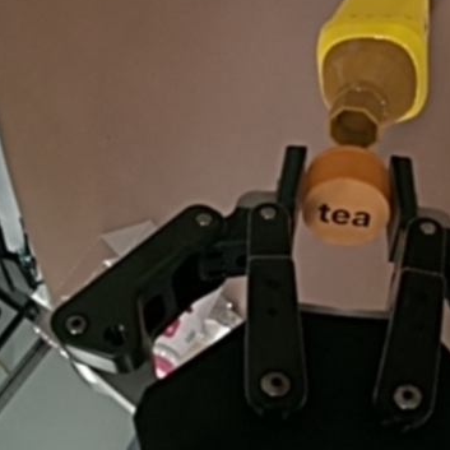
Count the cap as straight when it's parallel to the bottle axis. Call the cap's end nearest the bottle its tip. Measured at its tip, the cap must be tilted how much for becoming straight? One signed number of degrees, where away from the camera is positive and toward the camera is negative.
-4.8°

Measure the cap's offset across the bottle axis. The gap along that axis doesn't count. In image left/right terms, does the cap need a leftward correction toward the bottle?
Yes

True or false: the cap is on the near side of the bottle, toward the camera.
True

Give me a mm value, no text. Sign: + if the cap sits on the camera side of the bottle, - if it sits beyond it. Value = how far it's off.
3.2

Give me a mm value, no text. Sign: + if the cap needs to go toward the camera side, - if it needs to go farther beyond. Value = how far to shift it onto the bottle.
-3.2

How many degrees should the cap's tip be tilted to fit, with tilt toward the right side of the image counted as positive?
8.7°
